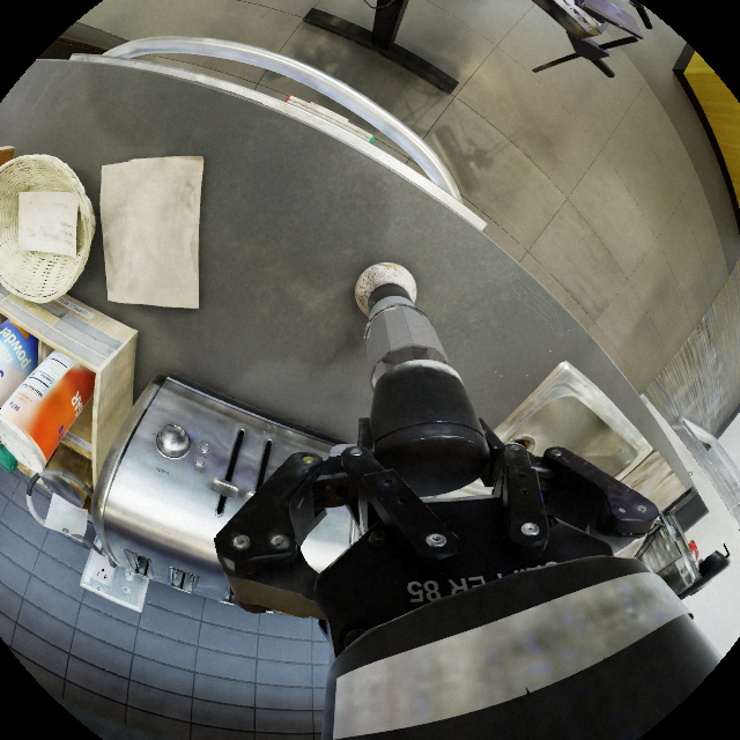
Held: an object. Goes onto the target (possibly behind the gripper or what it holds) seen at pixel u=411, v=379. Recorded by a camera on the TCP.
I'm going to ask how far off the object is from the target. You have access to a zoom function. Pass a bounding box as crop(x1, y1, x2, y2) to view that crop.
crop(300, 330, 510, 540)
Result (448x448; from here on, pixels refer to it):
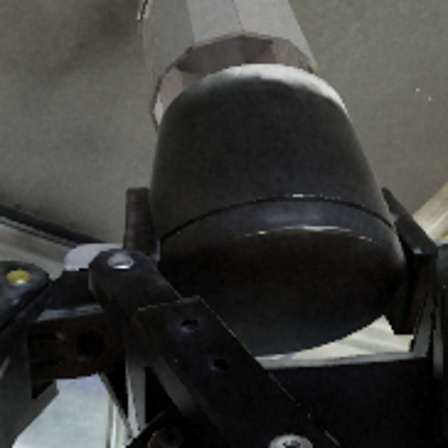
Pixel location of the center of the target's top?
(238, 106)
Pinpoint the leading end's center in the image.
(252, 132)
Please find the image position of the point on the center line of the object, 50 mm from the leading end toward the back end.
(272, 301)
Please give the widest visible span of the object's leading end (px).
189 px
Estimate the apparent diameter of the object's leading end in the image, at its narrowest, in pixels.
127 px
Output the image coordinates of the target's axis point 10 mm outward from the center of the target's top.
(244, 129)
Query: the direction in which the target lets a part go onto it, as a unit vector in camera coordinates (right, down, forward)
[-0.06, -0.58, 0.81]
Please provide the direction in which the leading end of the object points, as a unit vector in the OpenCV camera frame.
[0.01, -0.69, 0.72]
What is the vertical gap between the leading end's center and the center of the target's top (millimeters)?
12.2 mm
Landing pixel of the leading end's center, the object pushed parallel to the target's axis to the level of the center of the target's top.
(245, 104)
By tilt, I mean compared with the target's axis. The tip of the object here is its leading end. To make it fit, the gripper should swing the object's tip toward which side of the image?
Left
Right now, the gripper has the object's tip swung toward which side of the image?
Right
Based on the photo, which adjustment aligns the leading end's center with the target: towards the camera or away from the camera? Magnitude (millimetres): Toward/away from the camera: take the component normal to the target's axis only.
away, 0.1 mm
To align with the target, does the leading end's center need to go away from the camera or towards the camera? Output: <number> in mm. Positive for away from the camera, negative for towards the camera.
0.1
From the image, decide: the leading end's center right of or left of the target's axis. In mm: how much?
right, 2.0 mm
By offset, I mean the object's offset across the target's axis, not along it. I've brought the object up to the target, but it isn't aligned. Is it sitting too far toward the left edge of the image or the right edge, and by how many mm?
The right edge, 2.0 mm
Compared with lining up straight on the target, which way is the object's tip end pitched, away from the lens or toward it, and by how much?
Toward the lens, 6.4°
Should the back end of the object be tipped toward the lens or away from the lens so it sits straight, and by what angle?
Toward the lens, 6.4°
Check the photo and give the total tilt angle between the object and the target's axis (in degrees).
8.8°
